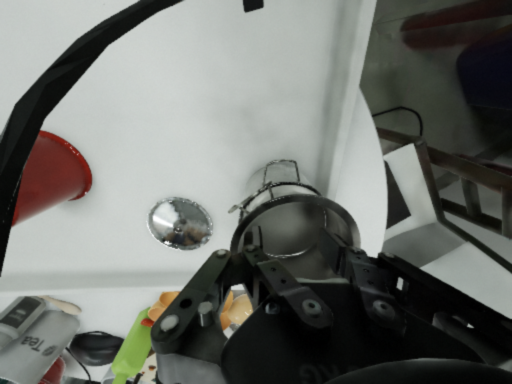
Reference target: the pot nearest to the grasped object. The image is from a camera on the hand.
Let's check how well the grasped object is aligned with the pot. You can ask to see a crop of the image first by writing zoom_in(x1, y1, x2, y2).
zoom_in(200, 160, 350, 310)
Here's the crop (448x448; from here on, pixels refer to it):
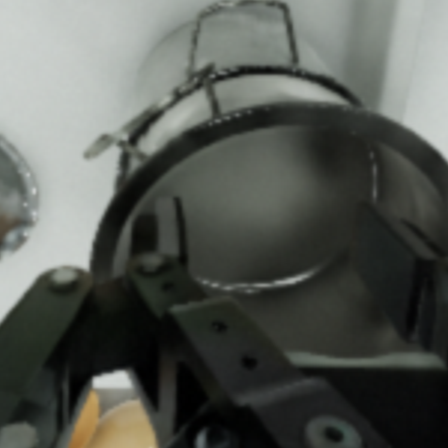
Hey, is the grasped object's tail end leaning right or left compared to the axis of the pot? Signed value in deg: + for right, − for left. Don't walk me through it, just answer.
1
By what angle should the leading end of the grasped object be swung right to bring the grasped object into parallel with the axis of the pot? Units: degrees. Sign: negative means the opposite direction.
1
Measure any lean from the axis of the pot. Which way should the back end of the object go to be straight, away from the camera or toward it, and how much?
Away from the camera, 4 degrees.
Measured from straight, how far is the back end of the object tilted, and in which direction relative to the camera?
4°, toward the camera
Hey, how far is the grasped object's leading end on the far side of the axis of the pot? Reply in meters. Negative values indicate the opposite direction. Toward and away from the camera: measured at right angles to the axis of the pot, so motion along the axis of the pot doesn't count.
-0.0045
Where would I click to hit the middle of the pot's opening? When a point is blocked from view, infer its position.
[253, 194]
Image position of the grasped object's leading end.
[254, 190]
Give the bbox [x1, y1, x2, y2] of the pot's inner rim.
[124, 75, 382, 290]
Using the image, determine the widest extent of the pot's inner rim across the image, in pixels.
261
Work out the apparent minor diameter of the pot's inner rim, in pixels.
211
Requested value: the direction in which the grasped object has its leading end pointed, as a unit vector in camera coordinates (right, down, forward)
[-0.02, -0.37, 0.93]
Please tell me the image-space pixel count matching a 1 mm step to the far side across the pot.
2.3
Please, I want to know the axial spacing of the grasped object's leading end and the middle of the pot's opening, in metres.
0.0044
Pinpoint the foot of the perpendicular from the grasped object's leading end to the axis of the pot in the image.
[255, 201]
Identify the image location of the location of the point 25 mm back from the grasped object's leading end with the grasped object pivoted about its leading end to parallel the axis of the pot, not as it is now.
[269, 241]
